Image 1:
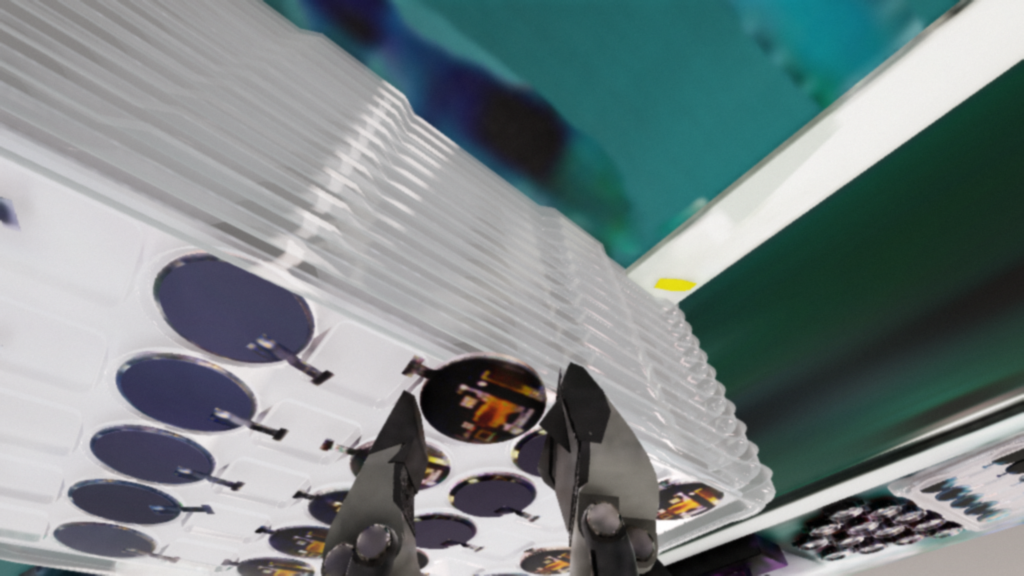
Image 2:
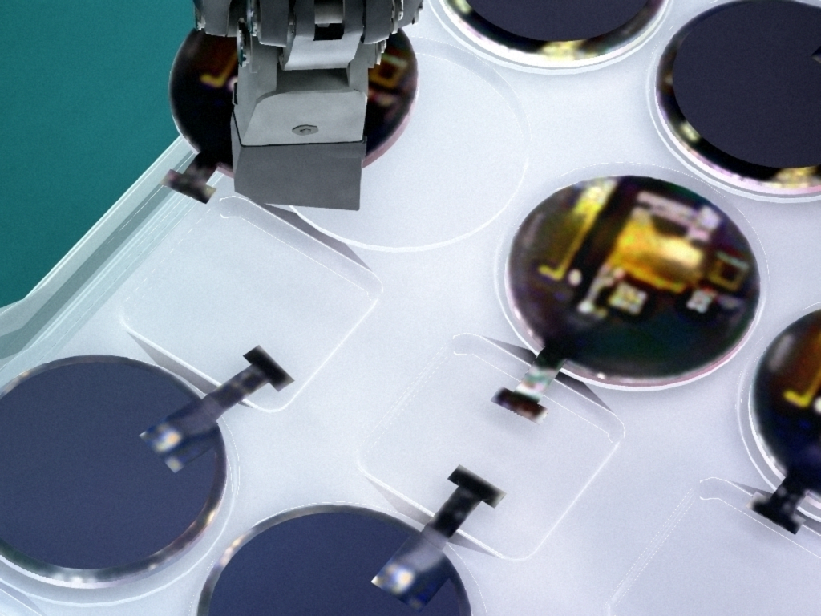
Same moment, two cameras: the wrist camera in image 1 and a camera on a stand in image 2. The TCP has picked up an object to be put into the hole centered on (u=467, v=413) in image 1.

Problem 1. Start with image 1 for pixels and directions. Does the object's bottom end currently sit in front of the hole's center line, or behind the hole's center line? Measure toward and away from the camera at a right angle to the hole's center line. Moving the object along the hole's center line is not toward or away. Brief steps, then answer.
Image 1: leading end at (483, 397), hole at (467, 413)
Image 2: leading end at (294, 89), hole at (397, 139)
Let g be the gap along the axis, d the offset away from image 1's camera, and s the offset to the right in image 1
s ≈ 6.1 mm
In image 1 it looks -5.5 mm out along the axis: 0.82 g + 0.57 d - 0.01 s = -5.5
In image 2 it looks -19.3 mm across the axis (right is positive): 1.0 d - 0.06 s = -19.3
Solving: g = 6.5 mm, d = -18.9 mm
=> In front
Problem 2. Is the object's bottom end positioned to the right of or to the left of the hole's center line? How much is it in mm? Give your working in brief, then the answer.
Leading end at (483, 397), hole at (467, 413)
Gap along the axis ≈ 6.6 mm
Pushed straight in, it lands at (483, 383)
Its miss has a component of 15.8 px to the right
Scale that way ≈ 2.57 px/mm
Offset = 15.8 / 2.57 = 6.1 mm
=> Right, 6.1 mm
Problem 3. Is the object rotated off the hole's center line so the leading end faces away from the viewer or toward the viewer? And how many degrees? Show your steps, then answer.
If it were straight, the object would be seen about 53° from end-on
It's seen about 48° from end-on
Its rear end leans 53 - 48 = 5° toward the viewer, so its leading end points away from the viewer
=> Away, 5°
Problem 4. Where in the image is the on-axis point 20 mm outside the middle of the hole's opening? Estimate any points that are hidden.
(465, 460)
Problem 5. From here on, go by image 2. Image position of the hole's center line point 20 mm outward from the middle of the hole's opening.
(401, 69)
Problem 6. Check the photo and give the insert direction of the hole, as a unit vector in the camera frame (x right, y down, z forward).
[-0.04, 0.58, 0.82]
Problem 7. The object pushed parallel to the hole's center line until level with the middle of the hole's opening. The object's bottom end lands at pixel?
(294, 111)
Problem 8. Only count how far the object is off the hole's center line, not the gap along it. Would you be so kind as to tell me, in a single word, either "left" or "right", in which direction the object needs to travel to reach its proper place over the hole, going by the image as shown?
right
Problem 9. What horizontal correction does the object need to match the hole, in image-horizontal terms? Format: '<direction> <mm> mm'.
right 19.1 mm
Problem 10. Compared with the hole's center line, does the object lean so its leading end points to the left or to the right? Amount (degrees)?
Right, 5°
